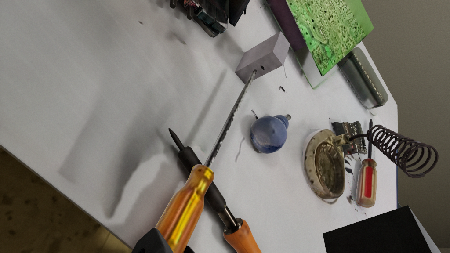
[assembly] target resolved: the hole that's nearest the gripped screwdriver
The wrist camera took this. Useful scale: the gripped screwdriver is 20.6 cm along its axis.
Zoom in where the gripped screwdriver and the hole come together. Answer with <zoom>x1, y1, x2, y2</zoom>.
<zoom>210, 40, 310, 140</zoom>
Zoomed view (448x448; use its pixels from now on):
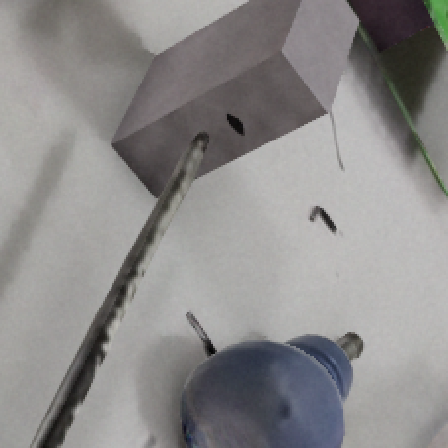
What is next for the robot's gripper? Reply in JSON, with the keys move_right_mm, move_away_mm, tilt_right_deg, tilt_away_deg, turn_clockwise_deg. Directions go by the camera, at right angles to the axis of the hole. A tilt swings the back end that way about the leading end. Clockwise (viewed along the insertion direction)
{"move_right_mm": 5.5, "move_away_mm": -1.9, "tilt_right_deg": 3, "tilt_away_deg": -2, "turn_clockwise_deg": 0}
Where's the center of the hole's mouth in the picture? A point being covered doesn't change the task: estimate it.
[236, 124]
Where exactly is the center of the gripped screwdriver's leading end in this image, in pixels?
[205, 133]
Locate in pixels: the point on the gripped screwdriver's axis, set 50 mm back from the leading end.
[129, 279]
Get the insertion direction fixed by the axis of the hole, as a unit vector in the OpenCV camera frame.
[0.31, -0.69, 0.65]
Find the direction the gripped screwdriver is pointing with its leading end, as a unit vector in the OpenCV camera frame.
[0.37, -0.70, 0.61]
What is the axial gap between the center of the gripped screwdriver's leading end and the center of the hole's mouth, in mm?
4.9 mm
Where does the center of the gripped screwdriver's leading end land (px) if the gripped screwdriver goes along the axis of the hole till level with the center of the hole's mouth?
[210, 121]
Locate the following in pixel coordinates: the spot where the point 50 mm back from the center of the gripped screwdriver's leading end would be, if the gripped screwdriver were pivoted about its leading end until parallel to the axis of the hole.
[143, 277]
